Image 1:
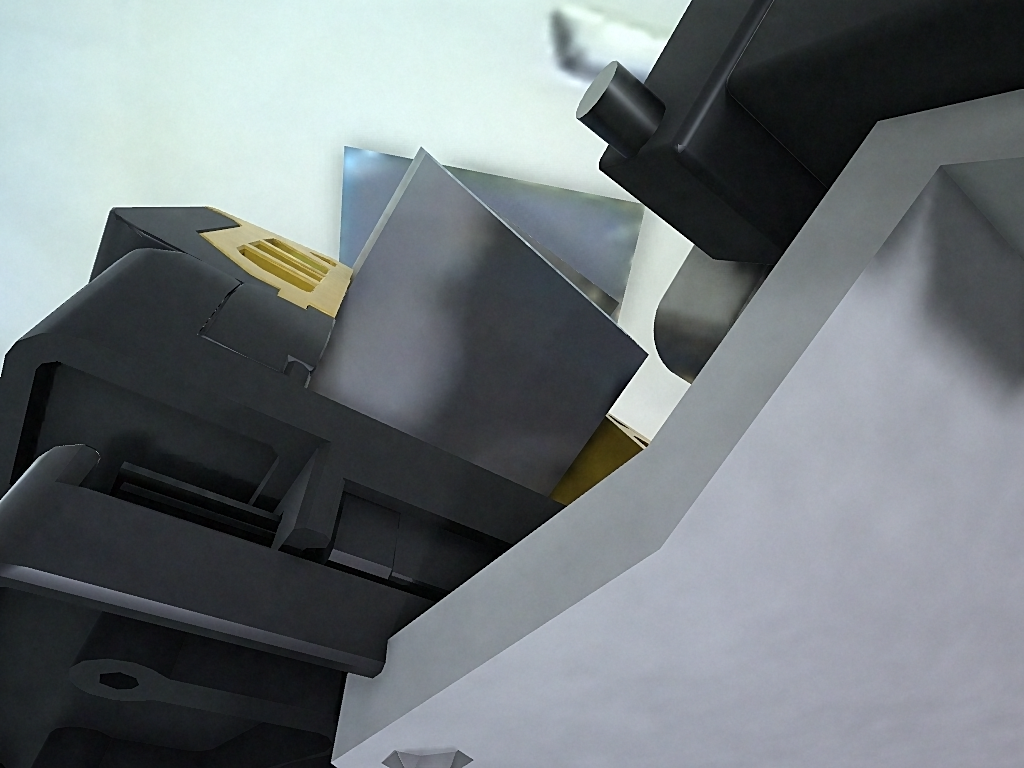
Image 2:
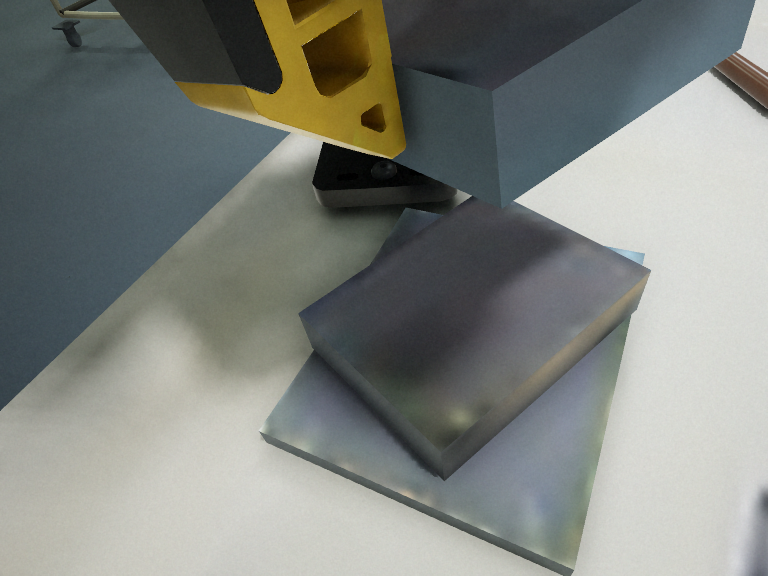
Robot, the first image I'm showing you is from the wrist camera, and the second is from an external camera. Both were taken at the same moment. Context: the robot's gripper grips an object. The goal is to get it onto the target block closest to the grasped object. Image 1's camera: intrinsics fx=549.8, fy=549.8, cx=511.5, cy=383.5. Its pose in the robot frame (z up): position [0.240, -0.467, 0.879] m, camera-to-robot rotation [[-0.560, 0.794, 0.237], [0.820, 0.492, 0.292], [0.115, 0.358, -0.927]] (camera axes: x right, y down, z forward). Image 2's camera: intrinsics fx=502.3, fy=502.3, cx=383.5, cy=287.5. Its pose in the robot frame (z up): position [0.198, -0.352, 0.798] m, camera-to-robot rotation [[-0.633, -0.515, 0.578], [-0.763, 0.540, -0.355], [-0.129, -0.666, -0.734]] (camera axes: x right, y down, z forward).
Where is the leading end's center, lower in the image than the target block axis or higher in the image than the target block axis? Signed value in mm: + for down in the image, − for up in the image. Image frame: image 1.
-4.3
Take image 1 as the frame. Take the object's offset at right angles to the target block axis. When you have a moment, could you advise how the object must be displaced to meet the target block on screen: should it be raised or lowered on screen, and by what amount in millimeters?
Lowered, 4.3 mm
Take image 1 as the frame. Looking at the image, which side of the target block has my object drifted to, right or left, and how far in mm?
Left, 8.2 mm
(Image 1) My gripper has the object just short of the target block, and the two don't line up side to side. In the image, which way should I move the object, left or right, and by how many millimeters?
Right, 8.2 mm
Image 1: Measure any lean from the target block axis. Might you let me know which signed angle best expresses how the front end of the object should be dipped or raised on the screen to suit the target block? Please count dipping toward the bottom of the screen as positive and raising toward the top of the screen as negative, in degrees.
+5.2°
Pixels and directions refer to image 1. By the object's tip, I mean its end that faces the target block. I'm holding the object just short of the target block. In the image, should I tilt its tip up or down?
Down
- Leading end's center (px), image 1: [461, 353]
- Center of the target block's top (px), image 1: [478, 310]
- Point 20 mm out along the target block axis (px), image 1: [481, 324]
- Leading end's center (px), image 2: [493, 86]
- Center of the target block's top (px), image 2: [470, 292]
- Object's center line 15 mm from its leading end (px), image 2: [488, 22]
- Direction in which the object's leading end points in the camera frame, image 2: [0.23, 0.62, 0.75]
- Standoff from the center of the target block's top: 65.3 mm
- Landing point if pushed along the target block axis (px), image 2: [487, 275]
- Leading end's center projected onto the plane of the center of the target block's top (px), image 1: [456, 300]
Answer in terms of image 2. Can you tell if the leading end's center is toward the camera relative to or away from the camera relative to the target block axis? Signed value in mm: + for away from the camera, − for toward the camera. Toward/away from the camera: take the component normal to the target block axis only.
+7.5
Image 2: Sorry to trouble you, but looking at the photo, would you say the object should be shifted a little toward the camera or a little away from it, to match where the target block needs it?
toward
